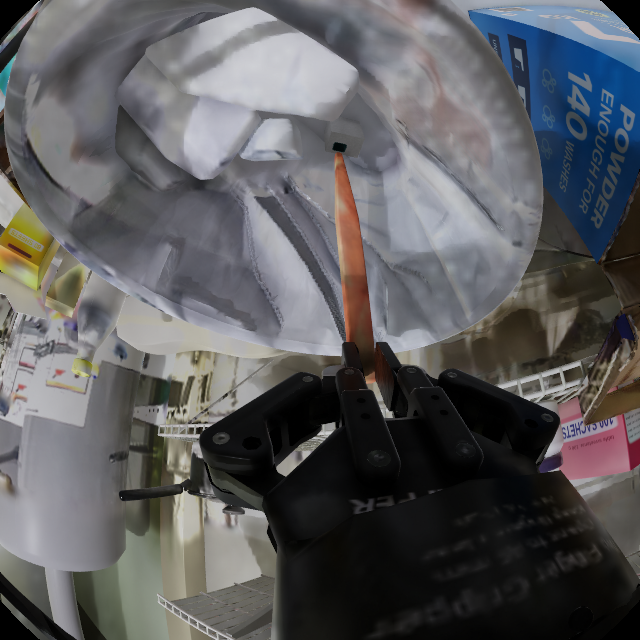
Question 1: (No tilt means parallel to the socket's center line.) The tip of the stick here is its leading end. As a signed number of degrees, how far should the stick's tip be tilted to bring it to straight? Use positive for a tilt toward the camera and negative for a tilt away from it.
-7°
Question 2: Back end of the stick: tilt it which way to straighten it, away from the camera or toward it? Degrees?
Toward the camera, 7°
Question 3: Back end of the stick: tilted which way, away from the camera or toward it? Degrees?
Away from the camera, 7°
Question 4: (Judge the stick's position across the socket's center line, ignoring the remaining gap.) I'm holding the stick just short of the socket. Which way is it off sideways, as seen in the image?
Left.
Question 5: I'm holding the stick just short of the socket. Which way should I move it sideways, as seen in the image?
Right.
